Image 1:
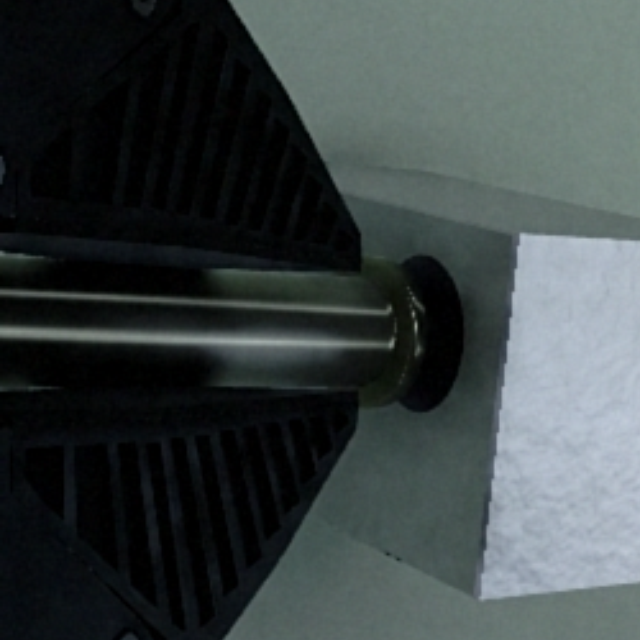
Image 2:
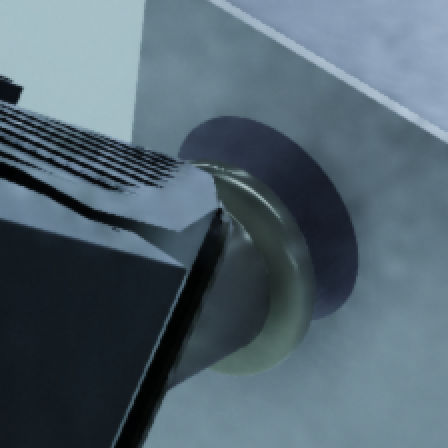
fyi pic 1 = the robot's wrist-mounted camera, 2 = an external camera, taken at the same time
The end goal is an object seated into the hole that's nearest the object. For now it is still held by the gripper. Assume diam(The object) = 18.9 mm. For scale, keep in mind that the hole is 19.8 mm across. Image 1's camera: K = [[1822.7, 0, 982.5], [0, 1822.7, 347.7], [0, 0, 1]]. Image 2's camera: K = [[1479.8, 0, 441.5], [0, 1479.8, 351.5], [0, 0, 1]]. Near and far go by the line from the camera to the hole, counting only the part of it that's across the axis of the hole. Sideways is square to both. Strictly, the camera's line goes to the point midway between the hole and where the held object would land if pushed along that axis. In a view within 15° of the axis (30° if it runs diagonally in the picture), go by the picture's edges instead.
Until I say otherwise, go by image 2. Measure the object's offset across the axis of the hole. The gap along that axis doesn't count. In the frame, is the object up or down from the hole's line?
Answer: It's down from the line in the frame.
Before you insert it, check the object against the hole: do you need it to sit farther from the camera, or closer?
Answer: Closer
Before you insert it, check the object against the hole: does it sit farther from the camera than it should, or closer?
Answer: Farther
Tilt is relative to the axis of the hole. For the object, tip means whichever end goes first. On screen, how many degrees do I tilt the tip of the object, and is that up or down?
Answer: 7.4°, up
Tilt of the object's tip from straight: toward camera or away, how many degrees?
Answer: Away, 8.0°
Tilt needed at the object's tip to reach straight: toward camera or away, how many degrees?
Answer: Toward, 8.0°
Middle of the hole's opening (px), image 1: (419,333)
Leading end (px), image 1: (377,332)
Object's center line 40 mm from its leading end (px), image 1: (75,324)
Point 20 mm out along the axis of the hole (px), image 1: (267,331)
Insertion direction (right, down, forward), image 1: [0.66, 0.00, 0.75]
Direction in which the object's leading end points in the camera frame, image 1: [0.51, 0.01, 0.86]
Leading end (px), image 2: (228,264)
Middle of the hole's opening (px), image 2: (264,221)
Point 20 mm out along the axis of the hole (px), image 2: (106,340)
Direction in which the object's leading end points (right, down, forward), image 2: [0.52, -0.36, 0.78]
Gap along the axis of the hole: 4.8 mm
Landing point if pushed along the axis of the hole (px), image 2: (263,237)
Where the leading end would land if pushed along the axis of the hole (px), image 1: (412,332)
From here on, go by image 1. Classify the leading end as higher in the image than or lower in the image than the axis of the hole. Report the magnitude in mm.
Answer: Higher, 0.1 mm
